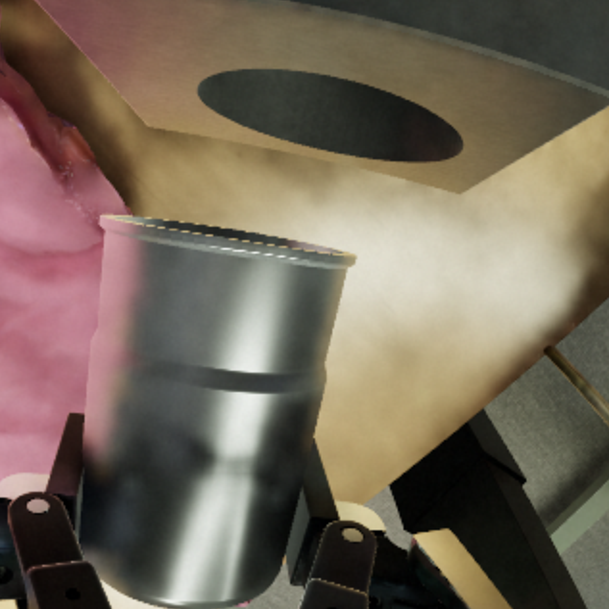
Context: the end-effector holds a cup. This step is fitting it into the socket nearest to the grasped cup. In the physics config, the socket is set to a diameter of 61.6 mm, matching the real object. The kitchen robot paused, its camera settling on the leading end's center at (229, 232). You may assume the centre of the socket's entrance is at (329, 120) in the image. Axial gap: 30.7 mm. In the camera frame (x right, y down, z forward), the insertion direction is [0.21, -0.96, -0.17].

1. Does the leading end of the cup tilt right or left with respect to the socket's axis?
left
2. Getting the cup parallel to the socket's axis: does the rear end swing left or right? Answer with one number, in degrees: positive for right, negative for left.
-3
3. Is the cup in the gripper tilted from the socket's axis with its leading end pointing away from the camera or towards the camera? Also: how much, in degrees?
towards, 7°
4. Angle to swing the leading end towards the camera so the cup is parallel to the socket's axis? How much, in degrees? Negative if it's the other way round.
-7
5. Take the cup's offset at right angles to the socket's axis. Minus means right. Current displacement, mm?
16.8 mm
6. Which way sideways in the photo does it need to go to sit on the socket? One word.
right
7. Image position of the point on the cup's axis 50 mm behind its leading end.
(196, 441)
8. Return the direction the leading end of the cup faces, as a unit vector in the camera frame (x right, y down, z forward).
[0.15, -0.95, -0.29]
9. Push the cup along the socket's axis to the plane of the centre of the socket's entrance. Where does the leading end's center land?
(257, 103)
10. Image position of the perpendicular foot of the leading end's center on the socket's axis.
(302, 249)
